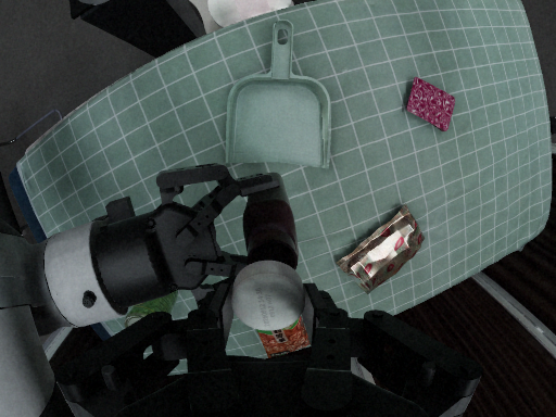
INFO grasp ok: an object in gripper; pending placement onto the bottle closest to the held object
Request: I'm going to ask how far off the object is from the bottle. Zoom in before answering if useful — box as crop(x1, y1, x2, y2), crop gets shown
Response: crop(190, 200, 320, 330)
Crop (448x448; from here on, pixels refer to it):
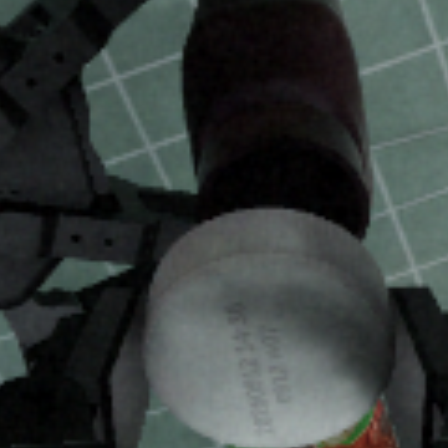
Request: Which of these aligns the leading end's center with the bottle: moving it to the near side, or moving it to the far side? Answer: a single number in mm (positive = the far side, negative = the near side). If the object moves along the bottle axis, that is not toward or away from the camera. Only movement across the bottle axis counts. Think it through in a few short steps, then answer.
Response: Leading end at (268, 308), bottle at (282, 215)
Gap along the axis ≈ 26.6 mm
Pushed straight on, it lands at (266, 230)
Its miss has a component of 13.6 px to the far side
Scale that way ≈ 4.31 px/mm
Offset = 13.6 / 4.31 = 3.2 mm
Answer: -3.2
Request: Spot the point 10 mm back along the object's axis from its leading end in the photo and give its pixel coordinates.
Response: (268, 344)
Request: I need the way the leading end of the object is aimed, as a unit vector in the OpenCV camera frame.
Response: [-0.03, -0.33, 0.94]
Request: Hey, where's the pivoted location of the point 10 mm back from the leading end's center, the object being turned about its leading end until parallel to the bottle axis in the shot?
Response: (270, 343)
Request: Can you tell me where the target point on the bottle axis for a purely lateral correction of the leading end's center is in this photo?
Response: (288, 292)
